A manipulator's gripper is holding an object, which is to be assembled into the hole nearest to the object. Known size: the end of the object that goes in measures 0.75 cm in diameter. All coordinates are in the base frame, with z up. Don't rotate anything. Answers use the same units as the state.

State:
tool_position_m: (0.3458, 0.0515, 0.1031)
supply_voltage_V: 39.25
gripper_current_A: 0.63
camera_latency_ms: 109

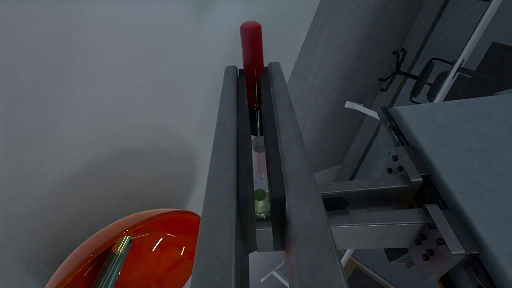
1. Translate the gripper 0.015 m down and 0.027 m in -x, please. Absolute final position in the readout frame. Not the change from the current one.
(0.3188, 0.0515, 0.0881)
